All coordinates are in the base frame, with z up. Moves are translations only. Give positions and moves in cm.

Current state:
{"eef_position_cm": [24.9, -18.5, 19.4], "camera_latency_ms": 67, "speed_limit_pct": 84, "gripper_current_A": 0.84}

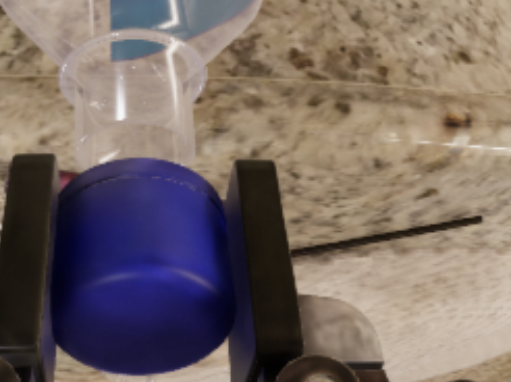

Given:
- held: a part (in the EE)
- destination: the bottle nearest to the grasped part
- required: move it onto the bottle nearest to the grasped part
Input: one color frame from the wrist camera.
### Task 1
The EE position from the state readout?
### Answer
[24.9, -18.5, 19.4]
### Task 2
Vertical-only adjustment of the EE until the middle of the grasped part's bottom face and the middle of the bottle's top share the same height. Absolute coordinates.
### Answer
[24.9, -18.5, 17.2]
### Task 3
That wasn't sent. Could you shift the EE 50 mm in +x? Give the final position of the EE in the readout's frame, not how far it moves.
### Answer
[29.9, -18.5, 19.4]
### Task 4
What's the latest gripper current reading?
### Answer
0.84 A
